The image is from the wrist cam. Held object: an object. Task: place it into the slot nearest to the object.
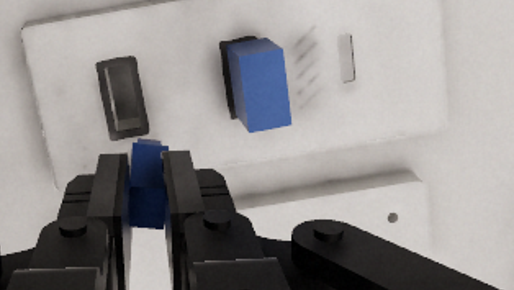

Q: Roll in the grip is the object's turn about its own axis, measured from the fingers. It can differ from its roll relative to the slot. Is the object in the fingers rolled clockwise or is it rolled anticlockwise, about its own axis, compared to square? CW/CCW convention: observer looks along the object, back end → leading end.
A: Clockwise
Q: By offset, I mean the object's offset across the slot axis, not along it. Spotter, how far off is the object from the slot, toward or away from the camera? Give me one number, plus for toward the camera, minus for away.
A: -15.3 mm
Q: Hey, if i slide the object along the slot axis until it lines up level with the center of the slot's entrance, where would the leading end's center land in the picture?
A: (145, 149)
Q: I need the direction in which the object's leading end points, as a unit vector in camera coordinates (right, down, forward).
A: [-0.02, -0.18, 0.98]
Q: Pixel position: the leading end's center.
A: (145, 172)
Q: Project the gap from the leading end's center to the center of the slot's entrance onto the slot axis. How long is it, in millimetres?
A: 17.1 mm
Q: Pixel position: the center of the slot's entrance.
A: (122, 98)
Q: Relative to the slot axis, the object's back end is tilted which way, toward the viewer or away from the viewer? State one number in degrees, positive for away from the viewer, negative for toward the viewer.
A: -5
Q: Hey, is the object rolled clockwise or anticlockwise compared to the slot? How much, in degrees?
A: Clockwise, 16°
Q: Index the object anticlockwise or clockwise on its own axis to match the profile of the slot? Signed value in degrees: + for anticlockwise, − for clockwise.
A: 16
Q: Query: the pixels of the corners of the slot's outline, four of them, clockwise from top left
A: (103, 68), (129, 63), (141, 128), (116, 132)
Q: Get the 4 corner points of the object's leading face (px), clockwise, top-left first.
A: (137, 138), (161, 140), (153, 206), (130, 203)
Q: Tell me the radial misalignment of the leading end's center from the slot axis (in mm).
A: 16.8 mm
